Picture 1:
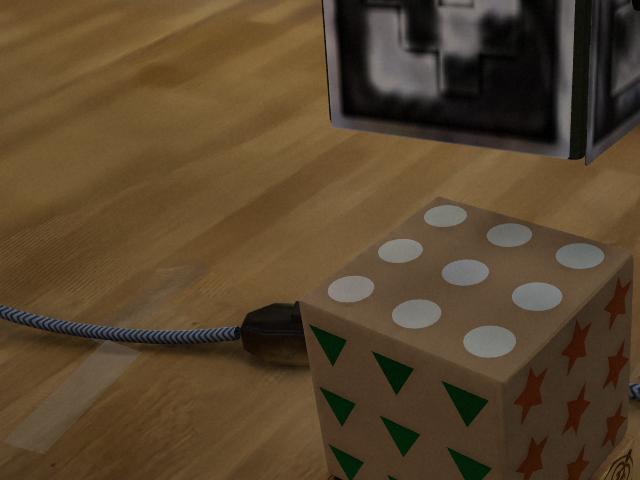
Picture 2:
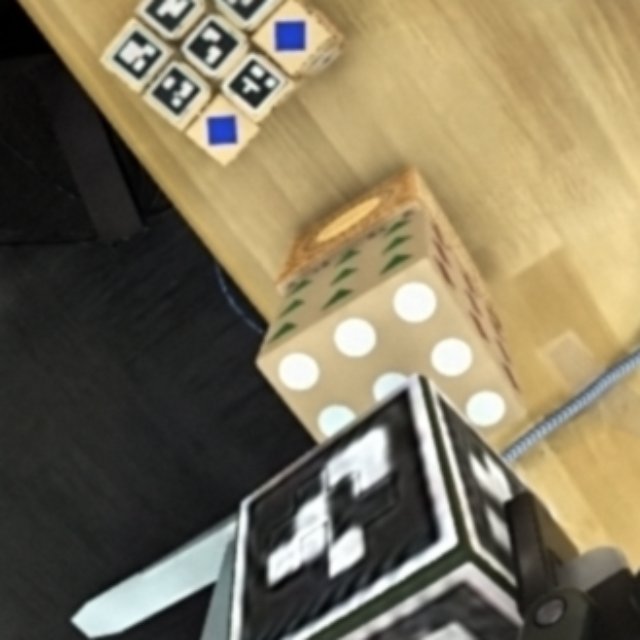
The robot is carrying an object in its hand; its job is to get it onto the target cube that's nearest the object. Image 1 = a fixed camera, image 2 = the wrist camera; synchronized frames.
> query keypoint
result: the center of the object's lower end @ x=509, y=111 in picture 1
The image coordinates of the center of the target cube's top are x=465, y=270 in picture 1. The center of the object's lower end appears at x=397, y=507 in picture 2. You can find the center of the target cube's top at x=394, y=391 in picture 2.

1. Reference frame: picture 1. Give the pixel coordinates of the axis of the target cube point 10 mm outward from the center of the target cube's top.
x=463, y=232
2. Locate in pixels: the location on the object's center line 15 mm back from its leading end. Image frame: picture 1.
x=509, y=41
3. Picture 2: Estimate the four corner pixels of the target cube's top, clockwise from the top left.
x=255, y=365, x=427, y=259, x=528, y=416, x=366, y=503
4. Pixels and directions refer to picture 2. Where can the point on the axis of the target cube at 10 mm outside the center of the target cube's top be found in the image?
x=394, y=409
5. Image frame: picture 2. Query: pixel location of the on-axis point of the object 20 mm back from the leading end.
x=406, y=566
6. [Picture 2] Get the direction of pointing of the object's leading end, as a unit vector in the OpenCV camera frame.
[-0.13, -0.54, 0.83]
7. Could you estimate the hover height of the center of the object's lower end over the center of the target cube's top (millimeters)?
36.2
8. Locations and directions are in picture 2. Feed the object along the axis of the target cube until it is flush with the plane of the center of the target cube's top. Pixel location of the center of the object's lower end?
x=396, y=430
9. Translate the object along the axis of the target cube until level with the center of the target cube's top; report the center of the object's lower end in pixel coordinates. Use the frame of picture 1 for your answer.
x=514, y=255
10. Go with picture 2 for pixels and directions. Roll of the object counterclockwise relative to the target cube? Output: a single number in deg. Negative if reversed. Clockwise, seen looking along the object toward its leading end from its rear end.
6
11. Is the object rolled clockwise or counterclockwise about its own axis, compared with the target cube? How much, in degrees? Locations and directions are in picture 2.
6° counterclockwise
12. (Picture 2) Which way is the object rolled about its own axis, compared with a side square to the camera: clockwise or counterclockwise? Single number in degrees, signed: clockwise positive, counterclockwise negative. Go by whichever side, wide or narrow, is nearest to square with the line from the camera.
-32
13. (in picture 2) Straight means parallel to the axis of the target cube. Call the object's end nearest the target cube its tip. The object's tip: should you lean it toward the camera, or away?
away
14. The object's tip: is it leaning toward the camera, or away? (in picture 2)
toward
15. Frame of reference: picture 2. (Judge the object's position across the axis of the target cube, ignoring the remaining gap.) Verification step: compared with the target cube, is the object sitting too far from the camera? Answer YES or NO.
YES
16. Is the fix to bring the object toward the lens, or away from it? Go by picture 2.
Toward the lens, 12.3 mm.
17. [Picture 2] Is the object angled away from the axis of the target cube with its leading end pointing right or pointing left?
left
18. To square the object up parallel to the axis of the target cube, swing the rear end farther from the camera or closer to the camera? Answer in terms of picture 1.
closer
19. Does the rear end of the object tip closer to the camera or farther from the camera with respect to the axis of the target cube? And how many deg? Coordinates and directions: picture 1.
7° farther
